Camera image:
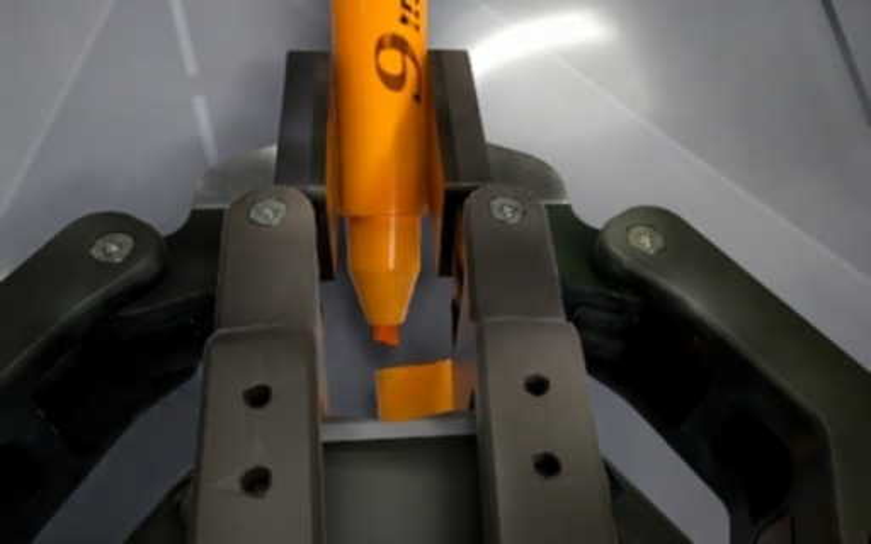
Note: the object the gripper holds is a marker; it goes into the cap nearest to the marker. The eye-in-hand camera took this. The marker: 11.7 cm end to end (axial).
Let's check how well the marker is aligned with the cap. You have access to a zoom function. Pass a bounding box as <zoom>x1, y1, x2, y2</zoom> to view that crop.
<zoom>290, 200, 500, 410</zoom>
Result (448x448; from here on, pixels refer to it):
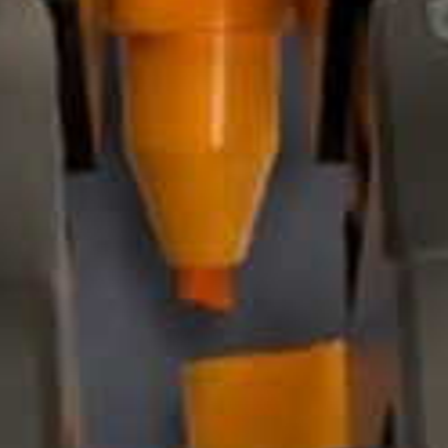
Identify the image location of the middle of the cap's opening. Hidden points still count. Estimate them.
(268, 352)
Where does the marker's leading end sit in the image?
(210, 315)
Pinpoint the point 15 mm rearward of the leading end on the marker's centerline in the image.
(207, 152)
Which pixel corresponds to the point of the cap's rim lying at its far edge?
(266, 350)
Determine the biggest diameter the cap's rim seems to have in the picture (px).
148
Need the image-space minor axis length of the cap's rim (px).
5
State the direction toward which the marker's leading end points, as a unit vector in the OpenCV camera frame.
[0.01, 0.99, 0.11]
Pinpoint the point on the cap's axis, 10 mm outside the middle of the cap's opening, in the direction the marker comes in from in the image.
(252, 244)
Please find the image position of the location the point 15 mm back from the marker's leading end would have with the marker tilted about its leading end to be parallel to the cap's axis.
(188, 154)
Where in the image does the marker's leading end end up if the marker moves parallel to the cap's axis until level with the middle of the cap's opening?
(216, 360)
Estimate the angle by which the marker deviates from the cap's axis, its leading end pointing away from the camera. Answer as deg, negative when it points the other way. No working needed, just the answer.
+13
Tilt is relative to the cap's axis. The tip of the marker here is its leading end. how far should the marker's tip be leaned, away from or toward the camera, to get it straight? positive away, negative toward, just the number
-13°
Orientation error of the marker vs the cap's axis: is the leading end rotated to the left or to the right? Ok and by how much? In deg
7° left
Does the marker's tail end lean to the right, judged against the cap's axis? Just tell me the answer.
Yes
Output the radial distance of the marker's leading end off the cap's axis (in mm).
4.8
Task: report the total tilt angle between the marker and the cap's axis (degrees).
14
